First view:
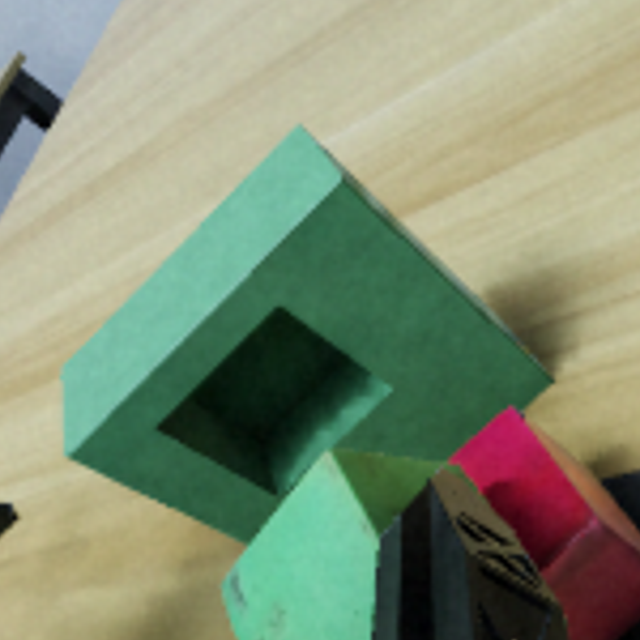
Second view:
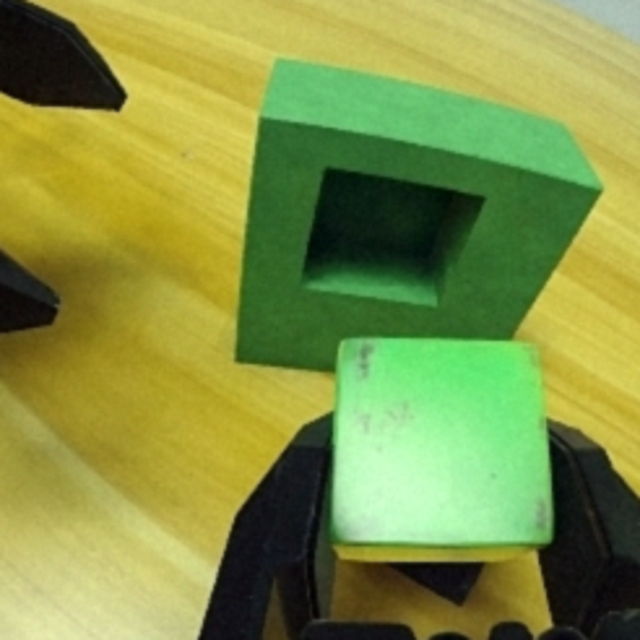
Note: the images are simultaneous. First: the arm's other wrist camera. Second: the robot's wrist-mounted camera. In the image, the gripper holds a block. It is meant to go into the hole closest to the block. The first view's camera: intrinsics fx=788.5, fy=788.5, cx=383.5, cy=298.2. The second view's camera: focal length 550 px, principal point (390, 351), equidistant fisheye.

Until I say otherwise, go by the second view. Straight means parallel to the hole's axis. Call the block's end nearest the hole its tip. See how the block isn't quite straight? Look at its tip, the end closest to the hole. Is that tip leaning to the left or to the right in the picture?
Right
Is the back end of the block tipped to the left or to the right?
left
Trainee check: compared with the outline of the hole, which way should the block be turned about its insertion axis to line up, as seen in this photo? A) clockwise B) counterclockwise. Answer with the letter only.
A
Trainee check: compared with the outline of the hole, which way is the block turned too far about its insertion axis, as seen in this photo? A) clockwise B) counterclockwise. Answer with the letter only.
B
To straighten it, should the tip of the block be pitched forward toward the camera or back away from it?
The tip should be pitched back away from the camera.
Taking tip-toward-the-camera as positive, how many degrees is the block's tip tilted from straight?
12.4 degrees
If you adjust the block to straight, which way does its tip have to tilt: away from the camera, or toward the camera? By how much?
Away from the camera, 12.4 degrees
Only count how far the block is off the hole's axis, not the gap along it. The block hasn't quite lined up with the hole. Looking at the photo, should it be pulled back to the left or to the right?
It should be pulled back to the left.
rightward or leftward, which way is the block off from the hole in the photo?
rightward
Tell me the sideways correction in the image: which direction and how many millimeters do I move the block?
Left, 7 mm
